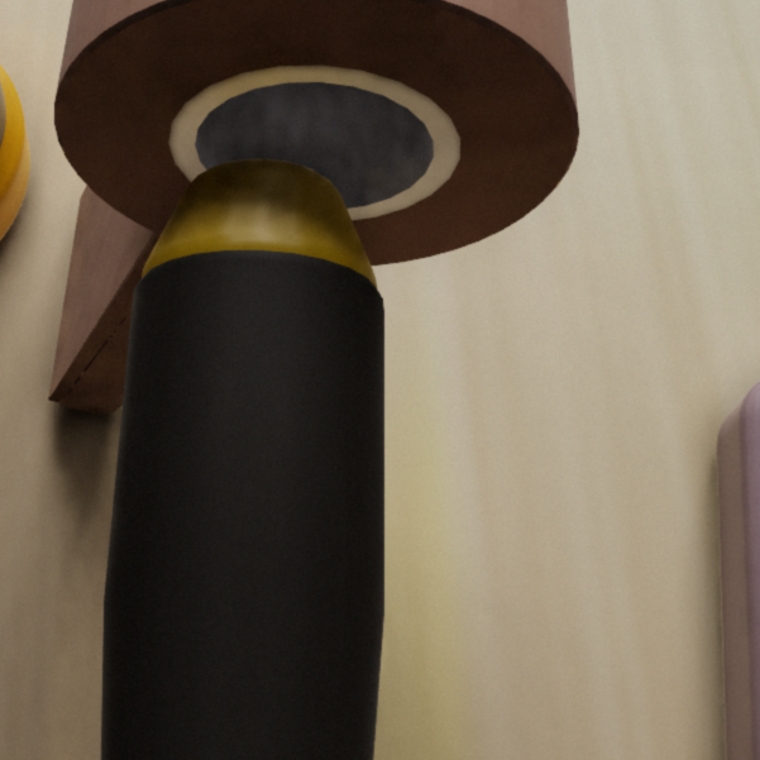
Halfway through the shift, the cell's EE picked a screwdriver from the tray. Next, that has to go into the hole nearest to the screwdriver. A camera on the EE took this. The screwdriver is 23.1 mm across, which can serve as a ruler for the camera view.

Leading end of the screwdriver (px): (264, 176)
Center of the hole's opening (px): (314, 151)
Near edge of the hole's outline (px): (319, 82)
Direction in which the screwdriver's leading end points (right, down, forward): [0.04, -0.89, 0.45]
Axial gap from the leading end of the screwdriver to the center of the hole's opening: 5.3 mm
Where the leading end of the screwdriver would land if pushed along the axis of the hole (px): (267, 130)
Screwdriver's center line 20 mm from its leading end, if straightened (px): (251, 371)
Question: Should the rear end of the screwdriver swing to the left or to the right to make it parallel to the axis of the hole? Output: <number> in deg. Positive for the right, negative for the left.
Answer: -1
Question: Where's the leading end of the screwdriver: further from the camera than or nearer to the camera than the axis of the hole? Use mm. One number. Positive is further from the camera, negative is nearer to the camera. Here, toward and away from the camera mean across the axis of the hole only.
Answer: -3.3
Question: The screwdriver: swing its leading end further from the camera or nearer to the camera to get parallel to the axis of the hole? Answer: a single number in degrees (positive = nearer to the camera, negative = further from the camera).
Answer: -7
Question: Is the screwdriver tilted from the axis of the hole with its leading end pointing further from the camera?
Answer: No
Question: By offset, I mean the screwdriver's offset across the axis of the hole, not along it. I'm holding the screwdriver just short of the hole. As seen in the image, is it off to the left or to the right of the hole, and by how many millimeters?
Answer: To the left, 4.8 mm
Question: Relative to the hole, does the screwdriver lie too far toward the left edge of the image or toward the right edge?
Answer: It lies too far toward the left edge.
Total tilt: 7°
